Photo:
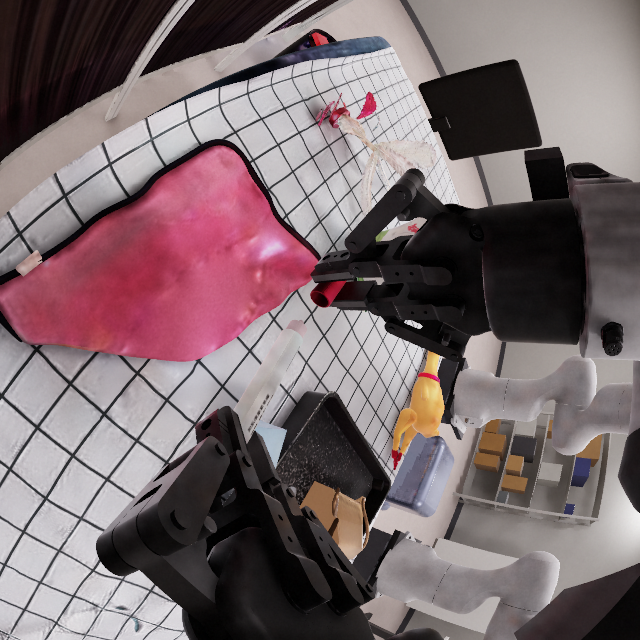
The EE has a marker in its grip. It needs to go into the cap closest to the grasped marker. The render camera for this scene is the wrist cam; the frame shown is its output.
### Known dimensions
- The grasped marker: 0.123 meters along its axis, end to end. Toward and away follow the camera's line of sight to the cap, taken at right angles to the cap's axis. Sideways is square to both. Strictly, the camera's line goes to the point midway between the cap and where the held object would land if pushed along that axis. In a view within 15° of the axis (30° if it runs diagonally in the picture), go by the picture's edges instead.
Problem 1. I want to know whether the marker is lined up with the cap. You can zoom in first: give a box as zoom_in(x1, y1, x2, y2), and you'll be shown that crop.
zoom_in(240, 260, 370, 390)
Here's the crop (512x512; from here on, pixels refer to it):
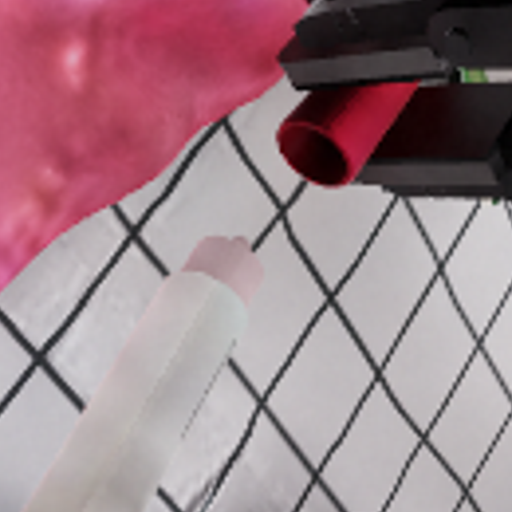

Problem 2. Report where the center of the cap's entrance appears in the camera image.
[313, 155]

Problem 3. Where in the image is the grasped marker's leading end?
[243, 238]

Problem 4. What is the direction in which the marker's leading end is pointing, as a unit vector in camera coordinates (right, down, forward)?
[0.36, -0.67, 0.65]

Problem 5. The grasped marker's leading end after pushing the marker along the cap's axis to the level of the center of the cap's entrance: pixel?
[316, 146]

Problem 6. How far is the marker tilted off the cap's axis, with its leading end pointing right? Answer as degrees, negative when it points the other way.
-6

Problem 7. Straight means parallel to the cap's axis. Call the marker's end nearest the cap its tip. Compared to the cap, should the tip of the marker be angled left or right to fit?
Right.

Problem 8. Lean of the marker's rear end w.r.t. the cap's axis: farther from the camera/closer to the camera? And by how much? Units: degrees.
Closer, 9°

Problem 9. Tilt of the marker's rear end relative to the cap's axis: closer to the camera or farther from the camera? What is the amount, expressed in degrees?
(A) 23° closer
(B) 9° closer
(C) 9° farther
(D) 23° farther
B
